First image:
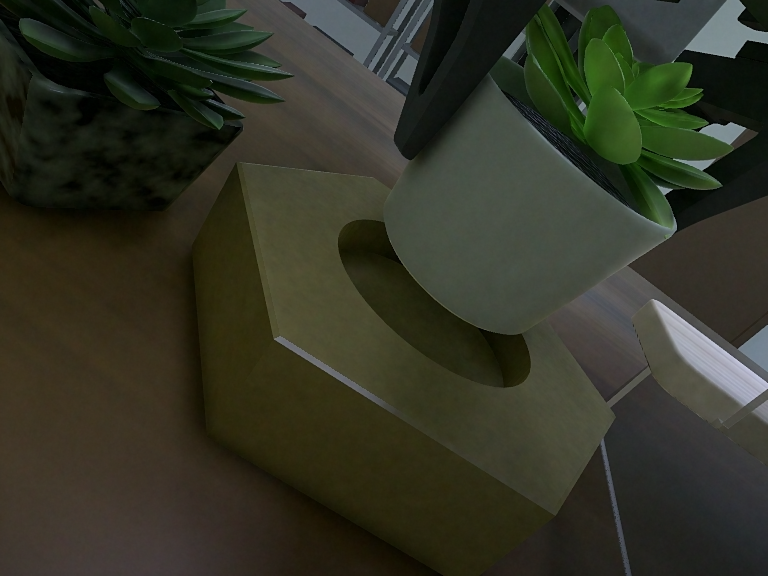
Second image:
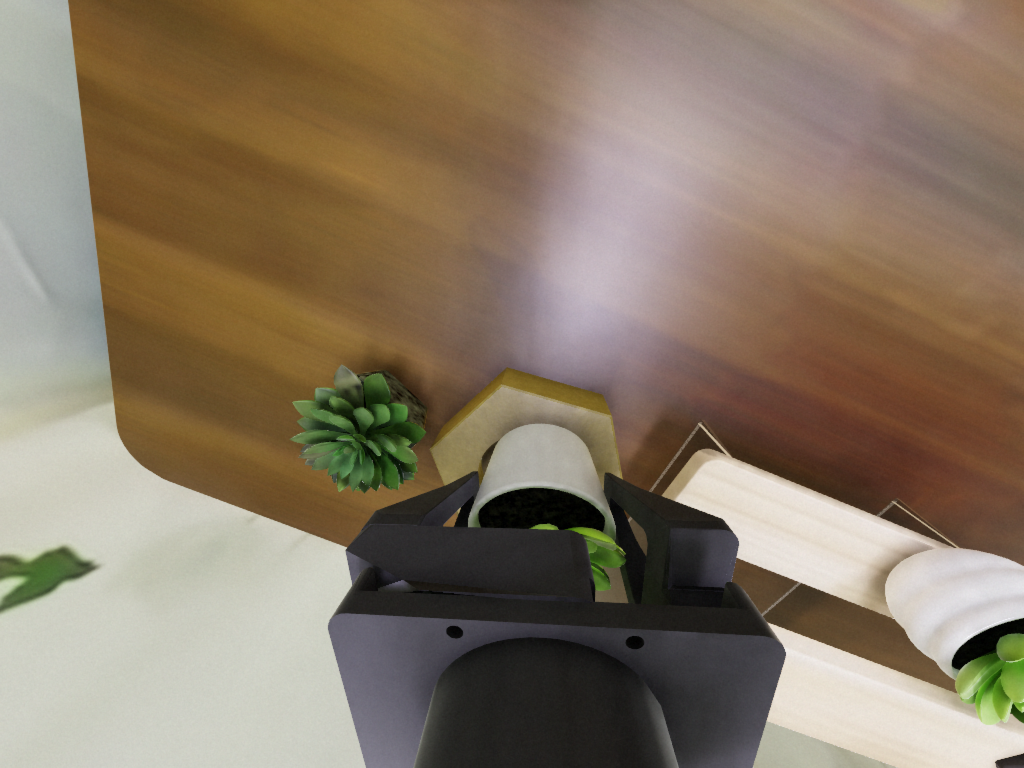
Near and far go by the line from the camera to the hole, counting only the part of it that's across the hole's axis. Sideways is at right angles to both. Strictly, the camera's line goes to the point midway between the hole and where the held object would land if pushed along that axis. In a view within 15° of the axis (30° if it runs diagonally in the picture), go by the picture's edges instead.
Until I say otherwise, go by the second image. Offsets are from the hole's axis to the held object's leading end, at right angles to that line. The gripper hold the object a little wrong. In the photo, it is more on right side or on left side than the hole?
Right side
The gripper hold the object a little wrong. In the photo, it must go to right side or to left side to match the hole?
Left side
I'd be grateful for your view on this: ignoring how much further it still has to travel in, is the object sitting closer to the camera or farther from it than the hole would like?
closer
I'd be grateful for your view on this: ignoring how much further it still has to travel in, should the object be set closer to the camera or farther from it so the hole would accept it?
farther
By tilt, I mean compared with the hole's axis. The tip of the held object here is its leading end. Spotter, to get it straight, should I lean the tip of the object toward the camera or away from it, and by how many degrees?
Away from the camera, 8°
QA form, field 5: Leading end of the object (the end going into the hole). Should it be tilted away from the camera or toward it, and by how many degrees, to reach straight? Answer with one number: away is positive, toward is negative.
8°
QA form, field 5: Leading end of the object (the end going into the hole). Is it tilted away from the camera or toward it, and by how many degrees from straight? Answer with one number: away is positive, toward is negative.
-8°
